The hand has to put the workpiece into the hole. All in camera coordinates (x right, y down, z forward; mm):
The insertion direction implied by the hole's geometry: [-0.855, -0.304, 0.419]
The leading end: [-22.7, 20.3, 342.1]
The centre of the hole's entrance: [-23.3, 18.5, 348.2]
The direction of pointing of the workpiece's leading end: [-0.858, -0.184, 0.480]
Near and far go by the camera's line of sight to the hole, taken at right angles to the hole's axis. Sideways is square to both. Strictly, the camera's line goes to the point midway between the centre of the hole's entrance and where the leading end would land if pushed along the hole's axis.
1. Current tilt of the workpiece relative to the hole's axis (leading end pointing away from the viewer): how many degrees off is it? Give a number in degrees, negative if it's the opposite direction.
+5
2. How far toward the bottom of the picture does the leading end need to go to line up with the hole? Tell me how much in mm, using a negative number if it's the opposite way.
-1.9
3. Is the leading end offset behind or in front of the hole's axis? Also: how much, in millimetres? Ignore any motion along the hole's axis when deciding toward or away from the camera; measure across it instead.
In front, 4.9 mm
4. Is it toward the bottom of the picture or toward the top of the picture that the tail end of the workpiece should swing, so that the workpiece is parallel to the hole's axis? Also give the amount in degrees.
Down, 6°
